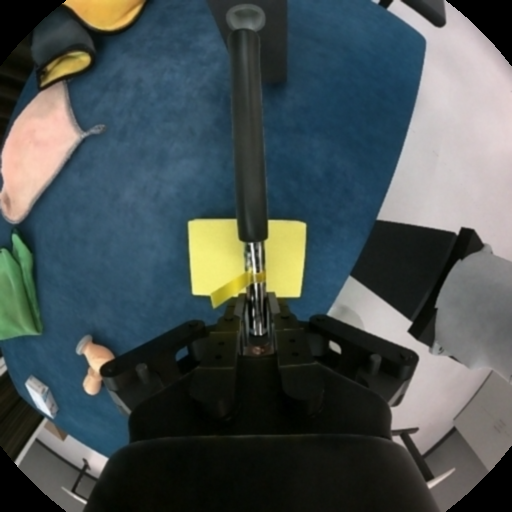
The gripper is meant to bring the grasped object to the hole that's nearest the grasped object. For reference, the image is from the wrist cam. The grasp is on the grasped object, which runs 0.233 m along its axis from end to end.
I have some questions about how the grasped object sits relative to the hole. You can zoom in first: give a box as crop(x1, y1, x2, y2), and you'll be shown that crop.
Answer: crop(90, 0, 310, 220)
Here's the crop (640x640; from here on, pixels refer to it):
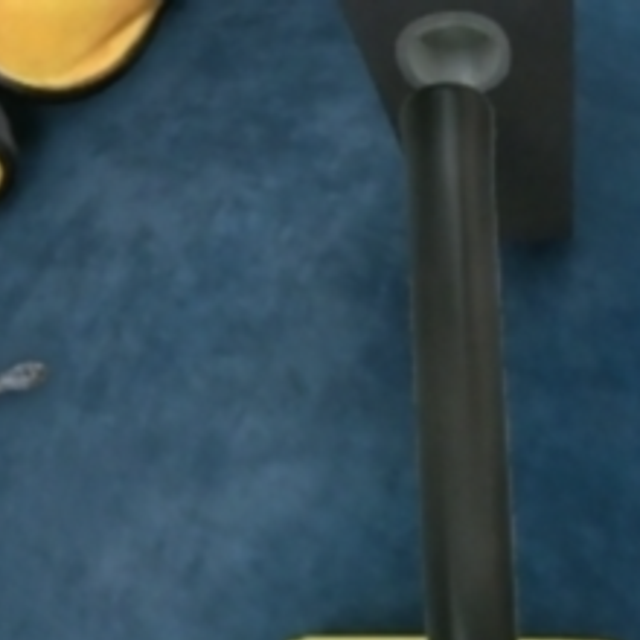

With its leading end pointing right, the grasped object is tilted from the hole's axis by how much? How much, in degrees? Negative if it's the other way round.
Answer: -0.4

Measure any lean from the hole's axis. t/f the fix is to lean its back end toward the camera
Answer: true

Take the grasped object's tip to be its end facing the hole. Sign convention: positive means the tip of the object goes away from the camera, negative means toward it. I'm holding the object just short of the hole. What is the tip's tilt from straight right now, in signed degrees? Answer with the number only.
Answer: -5.8

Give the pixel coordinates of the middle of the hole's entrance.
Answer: (453, 56)

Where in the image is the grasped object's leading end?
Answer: (447, 109)

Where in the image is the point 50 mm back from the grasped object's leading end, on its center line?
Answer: (456, 299)

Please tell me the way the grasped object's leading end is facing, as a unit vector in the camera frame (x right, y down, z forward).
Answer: [-0.05, -0.95, -0.31]

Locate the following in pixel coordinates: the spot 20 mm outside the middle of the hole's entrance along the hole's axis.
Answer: (456, 109)

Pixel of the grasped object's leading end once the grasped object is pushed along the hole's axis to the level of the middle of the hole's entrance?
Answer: (445, 57)

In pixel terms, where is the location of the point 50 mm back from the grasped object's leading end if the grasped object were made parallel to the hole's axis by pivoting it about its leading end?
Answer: (453, 289)
